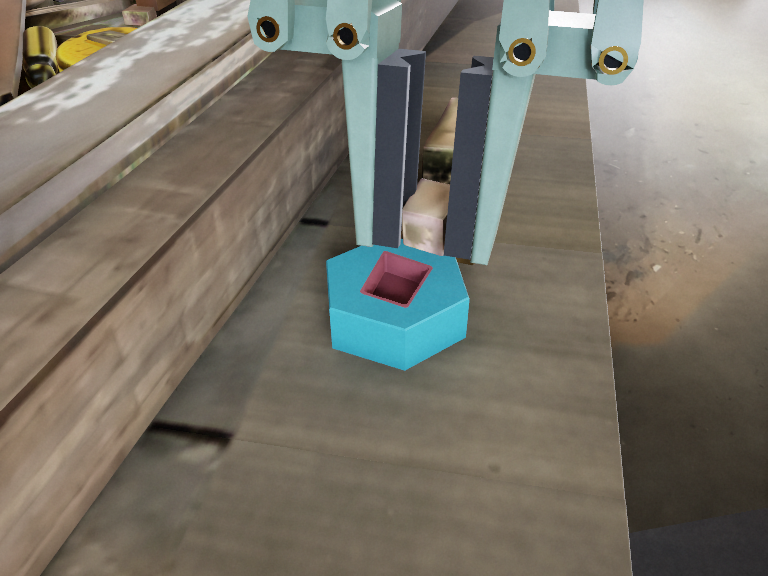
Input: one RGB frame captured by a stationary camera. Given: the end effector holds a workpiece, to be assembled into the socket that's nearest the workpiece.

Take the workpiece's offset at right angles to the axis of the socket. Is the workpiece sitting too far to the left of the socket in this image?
No
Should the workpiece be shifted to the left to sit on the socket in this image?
Yes
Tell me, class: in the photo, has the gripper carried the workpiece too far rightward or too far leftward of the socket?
It has carried it too far rightward.
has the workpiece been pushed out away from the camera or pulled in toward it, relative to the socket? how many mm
pushed out away from the camera, 2 mm
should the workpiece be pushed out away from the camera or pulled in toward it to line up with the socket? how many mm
pulled in toward the camera, 2 mm
